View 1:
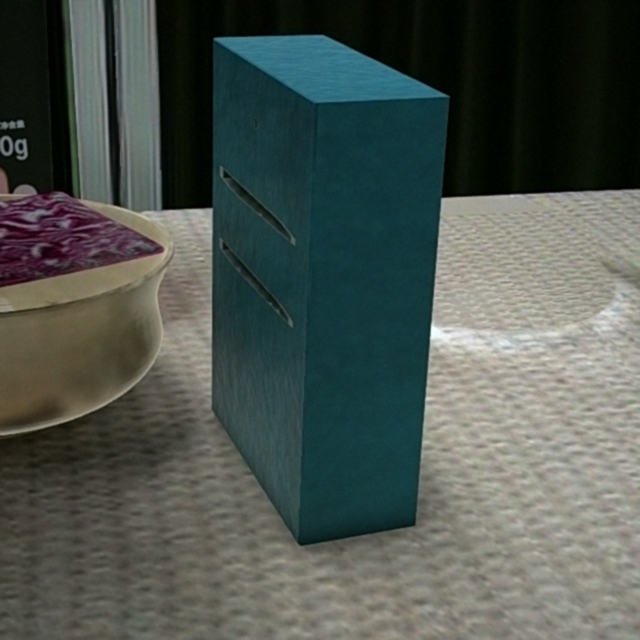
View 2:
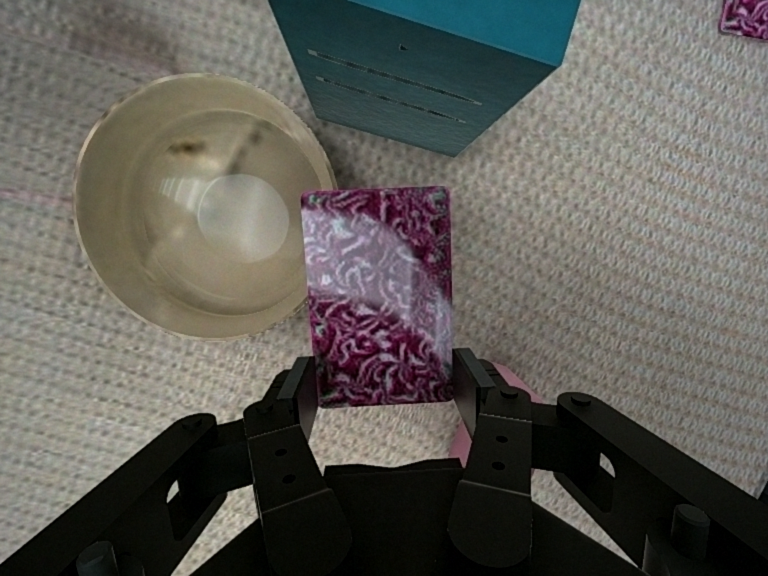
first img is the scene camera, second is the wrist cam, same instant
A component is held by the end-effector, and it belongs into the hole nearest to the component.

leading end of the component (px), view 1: (111, 219)
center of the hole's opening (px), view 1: (254, 204)
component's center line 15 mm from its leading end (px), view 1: (58, 228)
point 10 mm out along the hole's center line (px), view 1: (219, 207)
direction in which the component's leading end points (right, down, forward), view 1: [0.78, -0.21, 0.58]
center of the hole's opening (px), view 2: (396, 78)
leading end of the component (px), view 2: (375, 188)
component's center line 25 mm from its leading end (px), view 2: (378, 254)
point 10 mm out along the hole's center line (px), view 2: (389, 106)
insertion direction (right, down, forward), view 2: [0.25, -0.96, -0.12]
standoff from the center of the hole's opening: 39.8 mm
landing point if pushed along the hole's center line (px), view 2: (402, 80)
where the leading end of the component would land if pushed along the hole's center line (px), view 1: (257, 208)
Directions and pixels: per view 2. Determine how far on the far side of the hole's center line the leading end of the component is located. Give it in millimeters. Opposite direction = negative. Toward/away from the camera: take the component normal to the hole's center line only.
+0.2
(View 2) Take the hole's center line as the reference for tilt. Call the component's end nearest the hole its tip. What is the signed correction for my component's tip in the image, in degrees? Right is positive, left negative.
17.4°
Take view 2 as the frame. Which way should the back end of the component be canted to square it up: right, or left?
It should be canted left.
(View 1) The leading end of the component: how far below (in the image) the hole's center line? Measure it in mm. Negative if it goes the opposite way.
+1.0
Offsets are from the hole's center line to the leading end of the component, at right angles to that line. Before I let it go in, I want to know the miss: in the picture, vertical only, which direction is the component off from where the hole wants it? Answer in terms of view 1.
Down
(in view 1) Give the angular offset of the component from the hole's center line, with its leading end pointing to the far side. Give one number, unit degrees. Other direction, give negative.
+16.6
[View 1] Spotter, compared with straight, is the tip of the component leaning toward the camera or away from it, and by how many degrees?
Away from the camera, 16.6°
